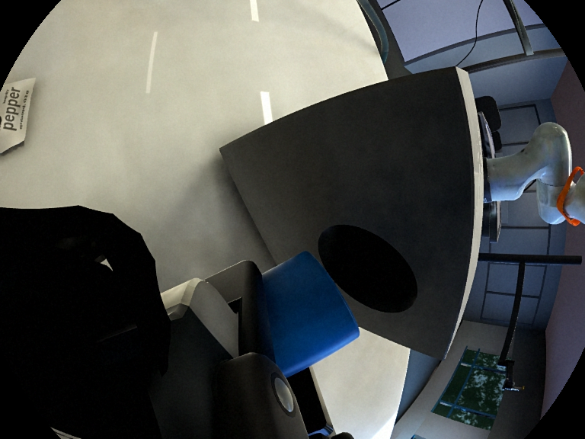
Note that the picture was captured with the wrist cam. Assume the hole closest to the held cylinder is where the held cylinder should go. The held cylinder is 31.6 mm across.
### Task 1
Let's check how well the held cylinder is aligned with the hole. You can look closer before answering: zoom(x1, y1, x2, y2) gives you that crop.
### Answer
zoom(220, 170, 460, 410)
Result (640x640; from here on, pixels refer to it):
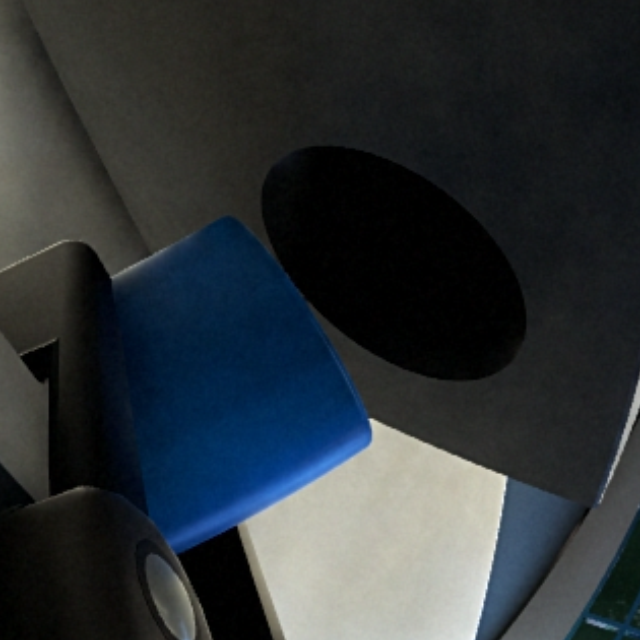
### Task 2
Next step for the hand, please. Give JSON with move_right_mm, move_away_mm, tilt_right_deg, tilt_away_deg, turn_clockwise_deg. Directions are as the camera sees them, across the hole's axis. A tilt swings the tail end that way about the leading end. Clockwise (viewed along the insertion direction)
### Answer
{"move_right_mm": 3.5, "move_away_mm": -4.6, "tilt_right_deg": 17, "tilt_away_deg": -15, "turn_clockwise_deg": 0}
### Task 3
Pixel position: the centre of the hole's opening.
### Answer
x=381, y=277
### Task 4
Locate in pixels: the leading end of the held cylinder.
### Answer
x=298, y=329
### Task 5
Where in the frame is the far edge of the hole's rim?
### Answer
x=335, y=328
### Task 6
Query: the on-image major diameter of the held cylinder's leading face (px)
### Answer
270 px
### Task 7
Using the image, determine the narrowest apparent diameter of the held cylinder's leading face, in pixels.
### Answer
37 px
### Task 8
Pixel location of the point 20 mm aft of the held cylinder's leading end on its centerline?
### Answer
x=146, y=416
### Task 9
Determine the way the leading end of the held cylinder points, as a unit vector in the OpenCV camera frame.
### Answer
[0.87, -0.47, 0.14]
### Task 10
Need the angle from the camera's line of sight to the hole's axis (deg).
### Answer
57°
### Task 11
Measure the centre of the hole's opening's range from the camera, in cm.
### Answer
6.9 cm
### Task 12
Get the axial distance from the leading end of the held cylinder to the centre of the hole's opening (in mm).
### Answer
9.7 mm
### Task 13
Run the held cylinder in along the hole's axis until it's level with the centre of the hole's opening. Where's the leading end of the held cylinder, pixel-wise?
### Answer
x=347, y=274
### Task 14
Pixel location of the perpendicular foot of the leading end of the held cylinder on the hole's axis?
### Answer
x=333, y=336
